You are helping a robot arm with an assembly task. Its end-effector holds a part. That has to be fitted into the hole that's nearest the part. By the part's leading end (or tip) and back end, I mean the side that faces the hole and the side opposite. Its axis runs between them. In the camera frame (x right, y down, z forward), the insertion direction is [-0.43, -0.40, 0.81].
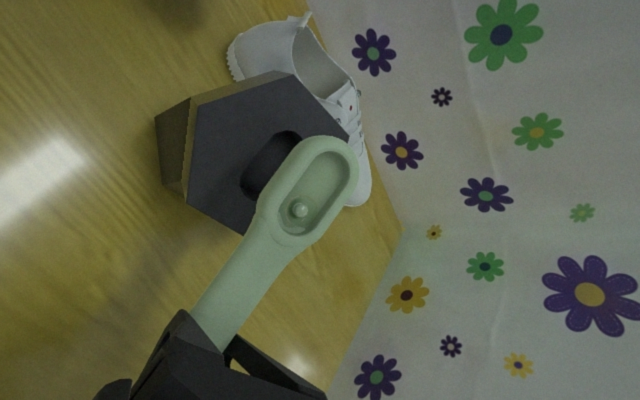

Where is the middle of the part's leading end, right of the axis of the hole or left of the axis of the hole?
Right
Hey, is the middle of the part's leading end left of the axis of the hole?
No
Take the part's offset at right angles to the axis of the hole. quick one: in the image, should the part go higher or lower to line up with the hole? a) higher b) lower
a
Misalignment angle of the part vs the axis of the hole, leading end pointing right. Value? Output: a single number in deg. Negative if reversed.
4
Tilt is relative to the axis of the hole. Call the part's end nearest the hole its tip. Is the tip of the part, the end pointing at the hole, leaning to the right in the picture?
Yes
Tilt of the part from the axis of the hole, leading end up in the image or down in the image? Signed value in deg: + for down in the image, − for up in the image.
13
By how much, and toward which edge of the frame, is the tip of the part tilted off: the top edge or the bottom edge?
13° toward the bottom edge
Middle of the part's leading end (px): (293, 183)
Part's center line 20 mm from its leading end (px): (302, 188)
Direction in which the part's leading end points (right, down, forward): [-0.35, -0.20, 0.92]
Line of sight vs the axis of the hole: 26°
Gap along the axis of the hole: 28 mm
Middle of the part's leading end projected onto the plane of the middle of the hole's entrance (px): (279, 169)
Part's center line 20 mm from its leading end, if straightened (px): (305, 195)
